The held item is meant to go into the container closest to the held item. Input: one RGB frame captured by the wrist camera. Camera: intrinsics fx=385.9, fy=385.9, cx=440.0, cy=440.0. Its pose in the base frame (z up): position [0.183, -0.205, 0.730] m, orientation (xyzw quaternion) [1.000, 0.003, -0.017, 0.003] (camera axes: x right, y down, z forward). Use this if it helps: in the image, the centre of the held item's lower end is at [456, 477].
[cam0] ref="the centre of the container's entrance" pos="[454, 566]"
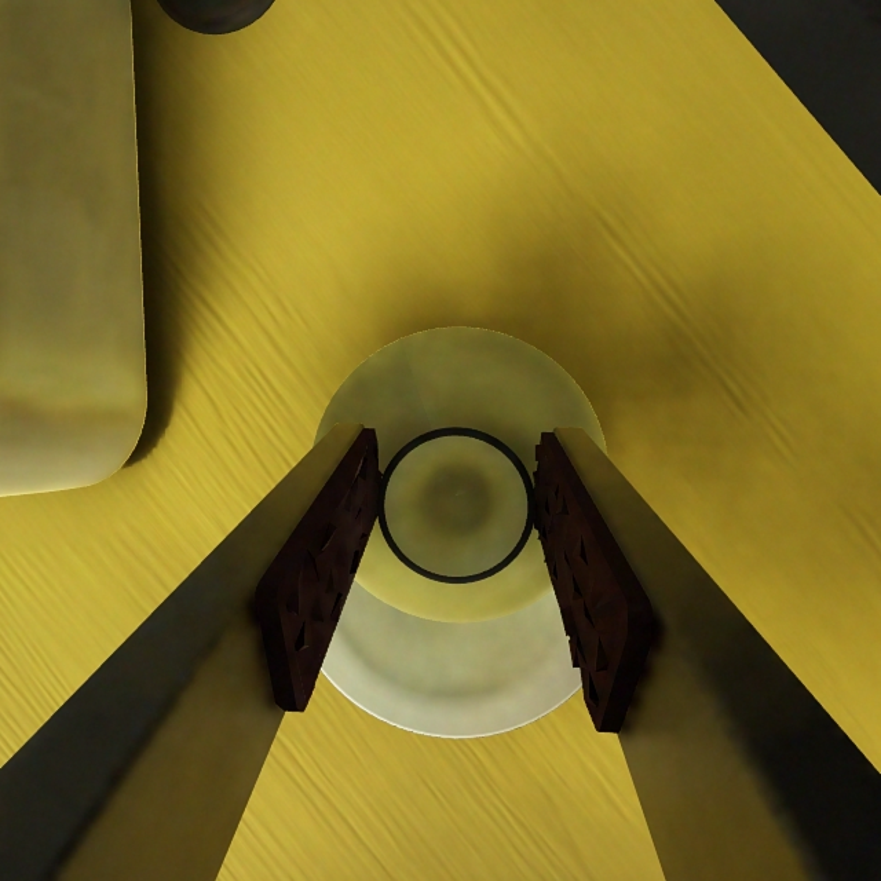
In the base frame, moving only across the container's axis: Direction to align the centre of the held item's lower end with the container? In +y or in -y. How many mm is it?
23.3 mm -y

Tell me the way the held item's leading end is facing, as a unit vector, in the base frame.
[0.01, 0.06, -1.00]

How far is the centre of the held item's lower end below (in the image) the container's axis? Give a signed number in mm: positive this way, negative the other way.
-23.3

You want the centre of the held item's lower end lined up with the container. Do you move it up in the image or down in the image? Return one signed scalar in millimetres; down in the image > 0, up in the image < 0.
+23.3

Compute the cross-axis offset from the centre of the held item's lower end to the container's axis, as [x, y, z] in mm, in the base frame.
[-0.4, -23.3, 0.0]

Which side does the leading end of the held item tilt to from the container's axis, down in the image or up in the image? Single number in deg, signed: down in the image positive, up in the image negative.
-4

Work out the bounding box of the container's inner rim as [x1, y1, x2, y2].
[291, 400, 621, 730]

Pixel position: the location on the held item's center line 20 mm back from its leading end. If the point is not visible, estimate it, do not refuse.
[456, 494]

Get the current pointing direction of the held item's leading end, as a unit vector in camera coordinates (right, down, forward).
[0.05, -0.07, 1.00]

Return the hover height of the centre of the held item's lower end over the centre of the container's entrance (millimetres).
2.4

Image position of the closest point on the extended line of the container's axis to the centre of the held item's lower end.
[454, 569]

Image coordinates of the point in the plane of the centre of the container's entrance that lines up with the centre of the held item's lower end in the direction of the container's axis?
[456, 476]
